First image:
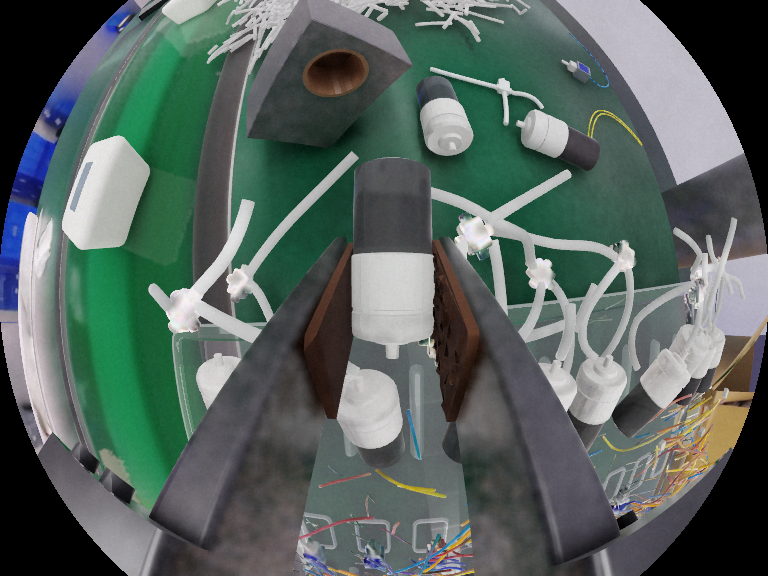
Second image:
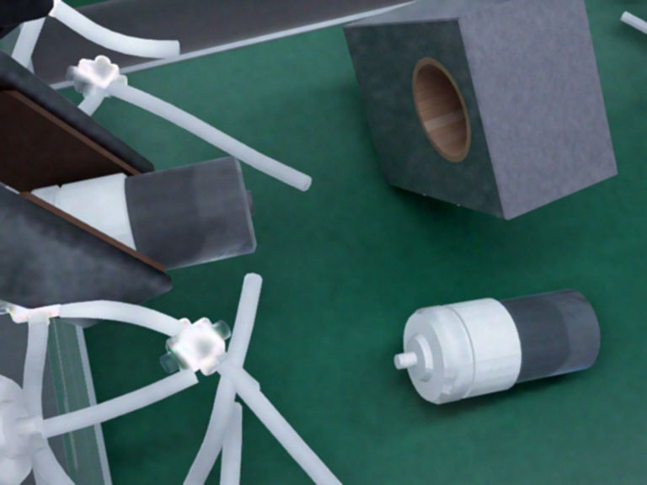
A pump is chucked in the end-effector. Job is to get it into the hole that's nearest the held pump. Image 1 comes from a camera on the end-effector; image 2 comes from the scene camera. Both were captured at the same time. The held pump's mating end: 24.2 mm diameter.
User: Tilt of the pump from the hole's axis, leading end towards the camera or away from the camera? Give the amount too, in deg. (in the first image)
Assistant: towards, 6 degrees
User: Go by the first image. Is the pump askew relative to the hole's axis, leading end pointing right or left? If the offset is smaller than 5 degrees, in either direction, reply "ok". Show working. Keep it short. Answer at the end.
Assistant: Leading end at (392, 167)
50 mm back along its center line: (392, 323)
If it were straight, that would be at (435, 320)
The difference has a component of 42.6 px left
At about 3.32 px/mm, that's 42.6 / 3.32 = 12.8 mm
Its back end leans asin(12.8 / 50) = 15° that way, so its leading end points right
=> right
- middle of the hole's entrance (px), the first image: (336, 74)
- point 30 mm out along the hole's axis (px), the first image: (347, 117)
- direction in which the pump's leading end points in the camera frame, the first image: [0.00, -1.00, -0.05]
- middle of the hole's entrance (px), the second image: (440, 110)
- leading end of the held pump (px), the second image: (252, 202)
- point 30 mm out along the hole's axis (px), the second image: (344, 146)
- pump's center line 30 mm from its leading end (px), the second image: (132, 226)
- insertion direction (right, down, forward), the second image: [0.89, -0.36, 0.28]
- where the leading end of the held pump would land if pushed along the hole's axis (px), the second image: (462, 122)
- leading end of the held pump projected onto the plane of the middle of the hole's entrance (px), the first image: (355, 59)
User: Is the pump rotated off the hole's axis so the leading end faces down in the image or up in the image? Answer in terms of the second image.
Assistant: down
